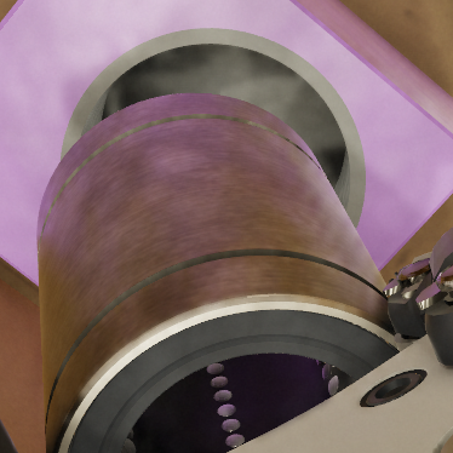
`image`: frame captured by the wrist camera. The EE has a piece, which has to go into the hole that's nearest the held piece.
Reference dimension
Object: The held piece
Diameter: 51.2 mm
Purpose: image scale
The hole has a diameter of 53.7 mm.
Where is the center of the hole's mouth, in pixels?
(212,179)
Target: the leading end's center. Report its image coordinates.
(187,230)
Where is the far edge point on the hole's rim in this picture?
(177,303)
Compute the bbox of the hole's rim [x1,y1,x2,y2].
[75, 43, 350, 308]
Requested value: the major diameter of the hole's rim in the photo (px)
276 px
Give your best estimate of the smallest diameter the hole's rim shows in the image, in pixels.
262 px
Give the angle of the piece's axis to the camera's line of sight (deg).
27.2°
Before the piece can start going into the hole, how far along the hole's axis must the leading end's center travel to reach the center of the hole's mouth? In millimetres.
29.5 mm
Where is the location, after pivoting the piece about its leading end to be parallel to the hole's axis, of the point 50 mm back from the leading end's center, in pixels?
(152,348)
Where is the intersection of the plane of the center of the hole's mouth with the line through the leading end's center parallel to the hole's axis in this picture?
(201,182)
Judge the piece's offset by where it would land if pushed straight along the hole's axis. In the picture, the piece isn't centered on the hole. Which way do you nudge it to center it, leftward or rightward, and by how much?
Rightward, 2.0 mm
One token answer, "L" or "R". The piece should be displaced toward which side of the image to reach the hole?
R
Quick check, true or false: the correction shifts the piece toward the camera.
True
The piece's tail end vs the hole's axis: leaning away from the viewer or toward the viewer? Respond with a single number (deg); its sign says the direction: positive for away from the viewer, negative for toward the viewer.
4.3
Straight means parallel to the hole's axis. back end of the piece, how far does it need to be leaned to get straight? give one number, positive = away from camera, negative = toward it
-4.3°
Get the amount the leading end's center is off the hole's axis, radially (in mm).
2.3 mm
